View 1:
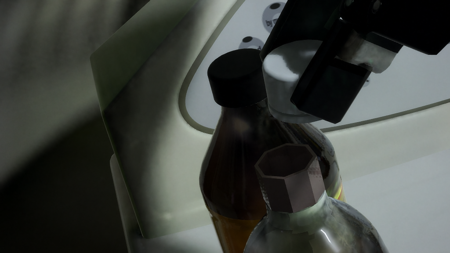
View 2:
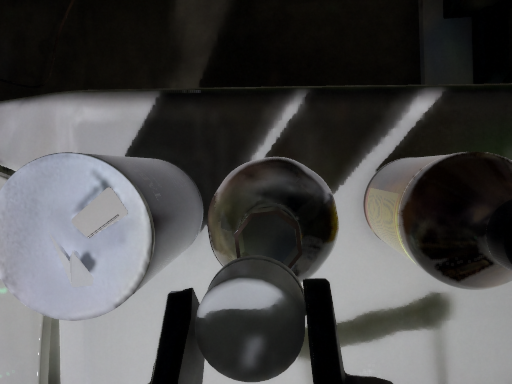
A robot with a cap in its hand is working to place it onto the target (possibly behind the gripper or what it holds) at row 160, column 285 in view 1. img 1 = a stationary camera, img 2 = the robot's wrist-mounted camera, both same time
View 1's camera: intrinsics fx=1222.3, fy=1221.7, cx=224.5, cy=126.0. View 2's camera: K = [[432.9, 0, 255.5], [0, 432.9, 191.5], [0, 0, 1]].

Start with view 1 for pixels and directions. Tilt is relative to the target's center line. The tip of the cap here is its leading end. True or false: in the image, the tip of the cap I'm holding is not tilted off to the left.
False
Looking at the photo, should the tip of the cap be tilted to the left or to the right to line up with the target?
To the right.
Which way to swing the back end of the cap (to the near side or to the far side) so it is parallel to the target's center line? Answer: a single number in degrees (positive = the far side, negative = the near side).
0
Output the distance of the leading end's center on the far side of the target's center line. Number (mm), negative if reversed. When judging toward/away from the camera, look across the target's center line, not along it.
-1.3
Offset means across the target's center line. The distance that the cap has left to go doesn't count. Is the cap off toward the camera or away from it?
toward
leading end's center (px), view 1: (308, 102)
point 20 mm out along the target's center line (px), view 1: (274, 119)
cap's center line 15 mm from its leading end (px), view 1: (301, 69)
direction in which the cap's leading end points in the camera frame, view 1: [0.20, 0.83, 0.52]
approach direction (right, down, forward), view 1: [0.24, 0.82, 0.52]
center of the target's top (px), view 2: (267, 244)
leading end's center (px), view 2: (255, 303)
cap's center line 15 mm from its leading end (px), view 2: (251, 323)
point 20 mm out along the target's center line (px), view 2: (265, 255)
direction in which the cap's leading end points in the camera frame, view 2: [0.08, -0.10, 0.99]
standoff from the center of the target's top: 24.6 mm
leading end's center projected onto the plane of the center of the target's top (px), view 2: (260, 283)
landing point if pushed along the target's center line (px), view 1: (320, 153)
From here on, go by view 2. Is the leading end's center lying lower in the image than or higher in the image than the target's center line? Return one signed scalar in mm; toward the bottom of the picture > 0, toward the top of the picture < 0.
14.3
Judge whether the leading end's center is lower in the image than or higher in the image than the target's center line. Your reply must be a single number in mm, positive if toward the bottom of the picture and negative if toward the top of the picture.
14.3
